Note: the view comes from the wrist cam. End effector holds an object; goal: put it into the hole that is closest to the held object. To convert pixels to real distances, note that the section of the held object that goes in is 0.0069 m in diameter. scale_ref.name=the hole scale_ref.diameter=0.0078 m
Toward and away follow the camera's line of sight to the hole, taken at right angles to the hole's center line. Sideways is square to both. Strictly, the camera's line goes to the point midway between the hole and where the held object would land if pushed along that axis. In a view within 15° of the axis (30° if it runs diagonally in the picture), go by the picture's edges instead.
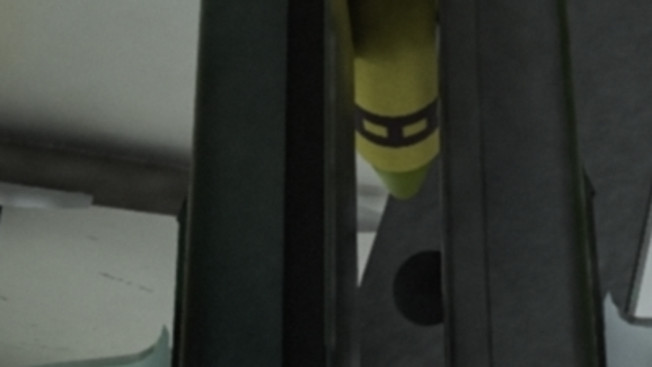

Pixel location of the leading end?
[404, 184]
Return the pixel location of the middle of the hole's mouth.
[429, 287]
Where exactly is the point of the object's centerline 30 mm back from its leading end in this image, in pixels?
[391, 35]
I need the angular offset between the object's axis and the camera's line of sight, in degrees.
20°
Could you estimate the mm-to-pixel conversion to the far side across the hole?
9.4
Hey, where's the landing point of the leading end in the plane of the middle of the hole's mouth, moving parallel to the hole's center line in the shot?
[432, 254]
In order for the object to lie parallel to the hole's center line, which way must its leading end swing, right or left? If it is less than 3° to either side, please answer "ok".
right
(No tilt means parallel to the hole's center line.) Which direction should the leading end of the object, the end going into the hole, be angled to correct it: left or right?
right
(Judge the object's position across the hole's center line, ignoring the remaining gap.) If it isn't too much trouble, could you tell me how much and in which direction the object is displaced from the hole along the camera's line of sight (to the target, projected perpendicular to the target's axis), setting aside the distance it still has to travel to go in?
3.2 mm away from the camera
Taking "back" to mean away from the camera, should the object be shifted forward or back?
forward
